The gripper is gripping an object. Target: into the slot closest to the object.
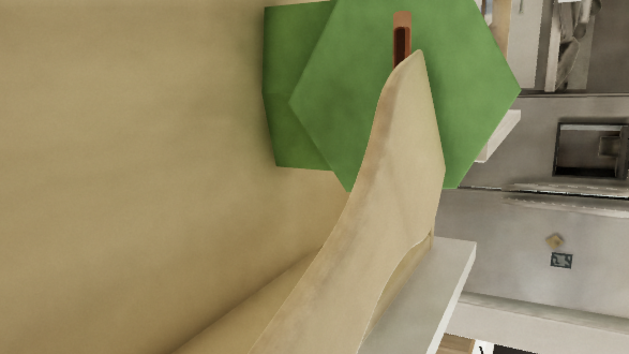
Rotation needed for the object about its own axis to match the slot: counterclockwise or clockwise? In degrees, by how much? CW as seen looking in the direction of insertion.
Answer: Clockwise, 12 degrees
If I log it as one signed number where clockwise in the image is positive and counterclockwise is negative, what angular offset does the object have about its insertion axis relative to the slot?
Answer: -12°
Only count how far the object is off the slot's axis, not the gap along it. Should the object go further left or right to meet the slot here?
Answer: left
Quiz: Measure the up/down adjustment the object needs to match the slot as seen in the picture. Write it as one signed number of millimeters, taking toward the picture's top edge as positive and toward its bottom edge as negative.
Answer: +6.0 mm
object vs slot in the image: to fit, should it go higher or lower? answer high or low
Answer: high
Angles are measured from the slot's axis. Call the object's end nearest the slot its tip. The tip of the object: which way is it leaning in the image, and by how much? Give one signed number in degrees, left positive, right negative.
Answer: -17°
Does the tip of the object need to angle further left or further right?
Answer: Further left
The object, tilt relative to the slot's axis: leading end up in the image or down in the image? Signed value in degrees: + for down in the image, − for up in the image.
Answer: -7
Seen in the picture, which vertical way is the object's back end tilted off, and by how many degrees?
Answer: Down, 7°
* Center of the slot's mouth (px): [401, 96]
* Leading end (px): [432, 111]
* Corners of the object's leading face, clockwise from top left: [417, 54], [423, 52], [445, 164], [439, 165]
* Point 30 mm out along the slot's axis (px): [410, 106]
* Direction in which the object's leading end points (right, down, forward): [0.39, -0.41, 0.82]
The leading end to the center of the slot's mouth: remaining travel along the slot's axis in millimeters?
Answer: Can't tell exactly from nearly end-on: probably 0 to 10 mm. A look from the side would settle it.
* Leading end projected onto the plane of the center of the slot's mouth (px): [430, 109]
